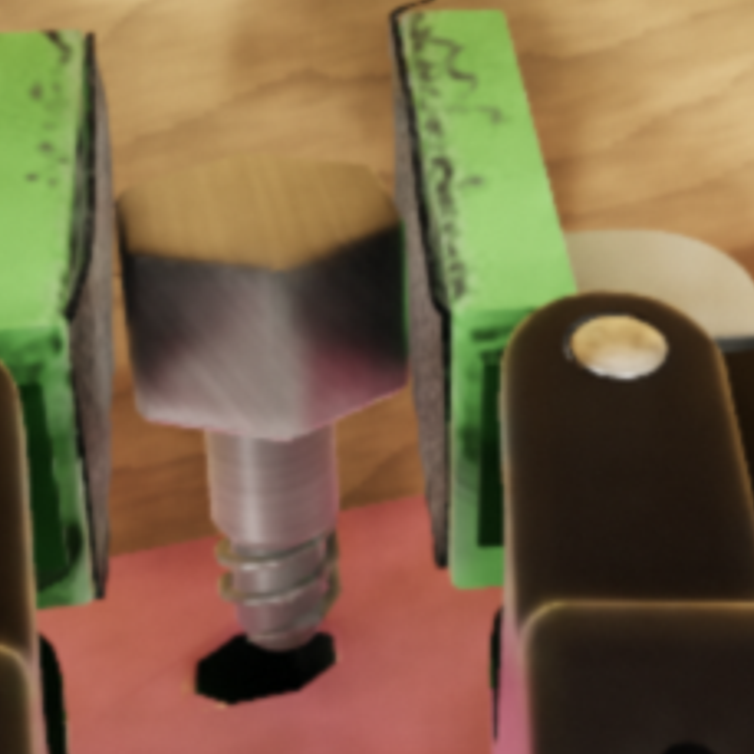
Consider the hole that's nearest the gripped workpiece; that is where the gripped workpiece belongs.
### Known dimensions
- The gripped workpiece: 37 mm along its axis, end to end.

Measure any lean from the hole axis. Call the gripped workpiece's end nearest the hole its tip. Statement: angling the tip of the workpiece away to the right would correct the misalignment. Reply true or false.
true
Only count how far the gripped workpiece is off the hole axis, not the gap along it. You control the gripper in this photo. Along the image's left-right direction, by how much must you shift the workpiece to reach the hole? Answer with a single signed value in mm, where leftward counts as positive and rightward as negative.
+2 mm
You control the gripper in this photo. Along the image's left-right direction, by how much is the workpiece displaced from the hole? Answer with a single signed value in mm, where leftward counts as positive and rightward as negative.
-2 mm
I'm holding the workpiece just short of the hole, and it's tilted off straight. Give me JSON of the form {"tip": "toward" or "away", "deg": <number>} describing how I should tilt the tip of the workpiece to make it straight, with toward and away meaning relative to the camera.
{"tip": "toward", "deg": 7.2}
